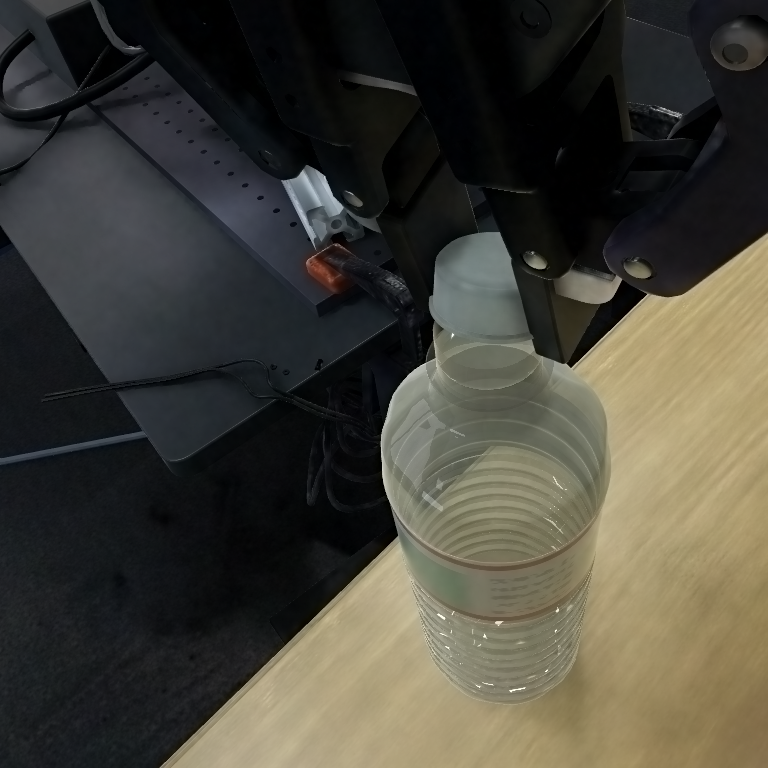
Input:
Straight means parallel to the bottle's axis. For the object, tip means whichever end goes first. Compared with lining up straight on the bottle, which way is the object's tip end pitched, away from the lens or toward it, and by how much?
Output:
Toward the lens, 12°

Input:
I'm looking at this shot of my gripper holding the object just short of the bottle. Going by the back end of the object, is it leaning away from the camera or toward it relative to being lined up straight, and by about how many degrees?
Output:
Away from the camera, 12°

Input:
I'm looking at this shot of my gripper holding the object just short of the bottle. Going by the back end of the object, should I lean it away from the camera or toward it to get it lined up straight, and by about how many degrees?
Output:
Toward the camera, 12°

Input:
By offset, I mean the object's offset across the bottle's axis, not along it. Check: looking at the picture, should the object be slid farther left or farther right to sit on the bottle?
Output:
Farther left

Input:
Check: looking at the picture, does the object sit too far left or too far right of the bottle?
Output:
Too far right

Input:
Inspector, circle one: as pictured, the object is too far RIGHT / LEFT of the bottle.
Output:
Right

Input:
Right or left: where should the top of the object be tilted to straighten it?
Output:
left

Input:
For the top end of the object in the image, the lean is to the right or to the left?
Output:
right

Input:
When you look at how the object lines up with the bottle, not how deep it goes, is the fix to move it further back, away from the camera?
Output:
No
